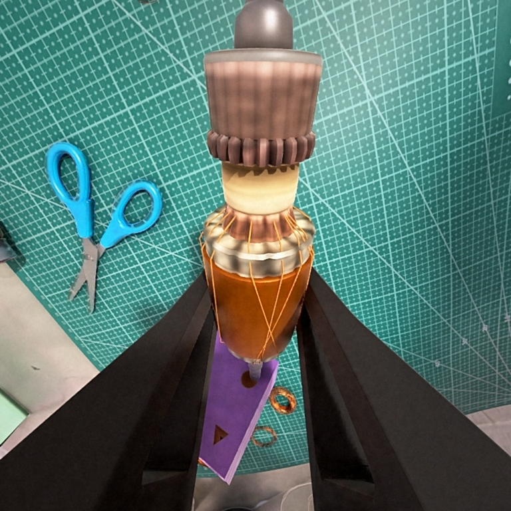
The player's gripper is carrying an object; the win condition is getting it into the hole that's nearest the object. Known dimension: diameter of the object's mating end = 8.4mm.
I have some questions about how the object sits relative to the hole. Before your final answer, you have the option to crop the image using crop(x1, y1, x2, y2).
crop(200, 320, 300, 420)
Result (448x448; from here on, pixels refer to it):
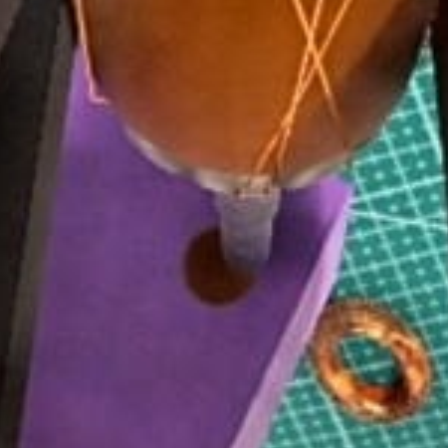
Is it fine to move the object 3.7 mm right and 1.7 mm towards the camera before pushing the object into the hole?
Not yet. That move goes the wrong way. Move the object 3.7 mm left and 1.7 mm towards the camera. Then slide it straight in.
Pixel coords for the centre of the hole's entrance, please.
(218, 265)
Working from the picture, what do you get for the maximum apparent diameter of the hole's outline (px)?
76 px
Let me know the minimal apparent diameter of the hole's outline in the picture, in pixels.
69 px
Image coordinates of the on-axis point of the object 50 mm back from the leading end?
(250, 58)
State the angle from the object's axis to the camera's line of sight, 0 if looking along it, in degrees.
20 degrees
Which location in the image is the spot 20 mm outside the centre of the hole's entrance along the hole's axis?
(218, 199)
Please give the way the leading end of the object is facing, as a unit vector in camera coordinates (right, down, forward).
[-0.01, 0.77, 0.64]
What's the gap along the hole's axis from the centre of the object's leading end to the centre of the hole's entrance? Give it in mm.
0.6 mm
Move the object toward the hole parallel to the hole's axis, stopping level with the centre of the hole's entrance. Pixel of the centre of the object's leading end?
(245, 251)
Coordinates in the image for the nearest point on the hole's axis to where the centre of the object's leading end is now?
(218, 263)
